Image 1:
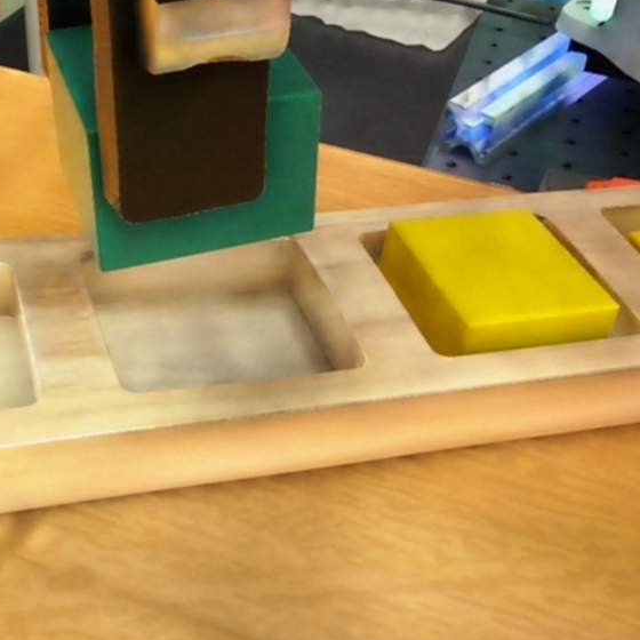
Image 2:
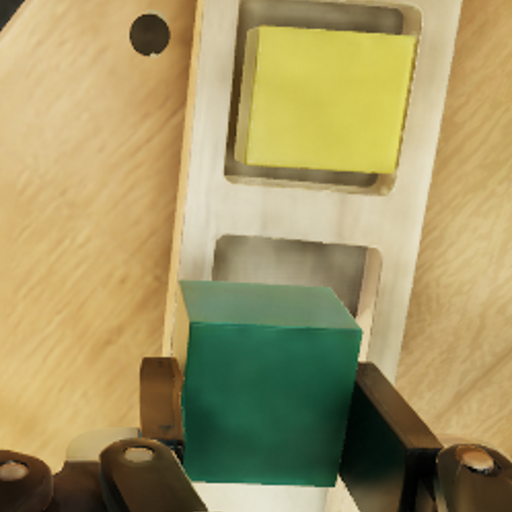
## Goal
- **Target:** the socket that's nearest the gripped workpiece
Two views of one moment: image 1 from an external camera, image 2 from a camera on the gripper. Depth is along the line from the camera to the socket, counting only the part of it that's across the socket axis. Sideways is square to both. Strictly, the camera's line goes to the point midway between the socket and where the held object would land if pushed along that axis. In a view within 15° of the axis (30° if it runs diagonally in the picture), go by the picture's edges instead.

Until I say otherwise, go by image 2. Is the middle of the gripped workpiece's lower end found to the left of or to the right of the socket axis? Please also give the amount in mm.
11.6 mm left
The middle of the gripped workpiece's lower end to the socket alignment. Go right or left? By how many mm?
11.6 mm right
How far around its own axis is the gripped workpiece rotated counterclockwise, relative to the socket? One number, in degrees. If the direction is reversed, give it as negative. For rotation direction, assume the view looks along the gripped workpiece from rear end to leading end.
1
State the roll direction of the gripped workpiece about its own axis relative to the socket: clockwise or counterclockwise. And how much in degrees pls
1° counterclockwise
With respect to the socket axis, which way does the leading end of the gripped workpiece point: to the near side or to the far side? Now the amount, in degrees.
6° to the near side
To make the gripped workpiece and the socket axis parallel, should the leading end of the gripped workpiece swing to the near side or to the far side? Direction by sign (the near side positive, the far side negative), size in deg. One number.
-6
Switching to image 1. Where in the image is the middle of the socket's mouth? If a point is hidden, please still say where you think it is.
(217, 308)
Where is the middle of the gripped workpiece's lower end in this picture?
(182, 197)
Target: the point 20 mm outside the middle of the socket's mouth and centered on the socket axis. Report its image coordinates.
(227, 200)
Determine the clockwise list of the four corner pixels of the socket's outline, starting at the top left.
(76, 255), (295, 237), (373, 367), (122, 396)
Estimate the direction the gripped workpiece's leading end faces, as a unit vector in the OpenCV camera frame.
[0.02, 0.72, 0.70]
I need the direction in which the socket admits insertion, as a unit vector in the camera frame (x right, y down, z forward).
[-0.08, 0.76, 0.65]
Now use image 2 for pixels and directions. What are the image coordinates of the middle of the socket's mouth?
(288, 325)
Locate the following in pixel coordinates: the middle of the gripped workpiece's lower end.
(246, 357)
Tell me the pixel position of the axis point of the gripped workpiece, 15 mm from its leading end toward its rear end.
(258, 388)
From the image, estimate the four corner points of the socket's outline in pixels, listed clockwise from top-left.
(215, 233), (385, 247), (357, 412), (196, 399)
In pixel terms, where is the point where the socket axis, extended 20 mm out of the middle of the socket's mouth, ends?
(306, 352)
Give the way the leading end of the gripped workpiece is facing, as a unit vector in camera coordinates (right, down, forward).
[-0.03, -0.38, 0.92]
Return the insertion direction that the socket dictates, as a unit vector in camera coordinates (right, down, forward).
[0.00, -0.28, 0.96]
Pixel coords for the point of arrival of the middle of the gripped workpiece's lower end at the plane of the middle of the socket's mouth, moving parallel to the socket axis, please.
(237, 337)
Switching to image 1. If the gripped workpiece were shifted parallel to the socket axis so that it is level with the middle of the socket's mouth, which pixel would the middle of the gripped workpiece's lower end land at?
(177, 272)
